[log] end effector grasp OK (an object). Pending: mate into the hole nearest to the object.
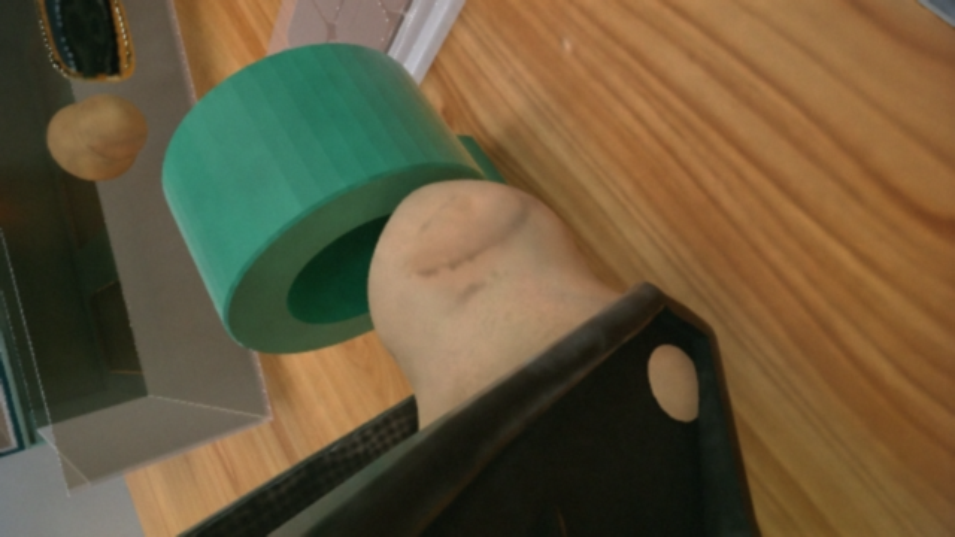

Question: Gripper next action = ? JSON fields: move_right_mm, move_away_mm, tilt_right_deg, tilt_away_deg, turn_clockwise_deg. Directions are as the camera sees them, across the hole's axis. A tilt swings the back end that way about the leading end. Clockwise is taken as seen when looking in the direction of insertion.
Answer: {"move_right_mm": -13.2, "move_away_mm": 16.8, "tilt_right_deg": 1, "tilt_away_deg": -1, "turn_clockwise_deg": 0}
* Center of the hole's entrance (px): (372, 270)
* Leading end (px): (417, 196)
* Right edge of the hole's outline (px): (448, 223)
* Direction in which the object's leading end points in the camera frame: [-0.51, -0.79, 0.35]
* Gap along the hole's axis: 1 mm
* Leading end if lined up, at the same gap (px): (376, 276)
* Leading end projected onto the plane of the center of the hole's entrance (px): (413, 189)
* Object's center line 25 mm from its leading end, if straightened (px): (502, 322)
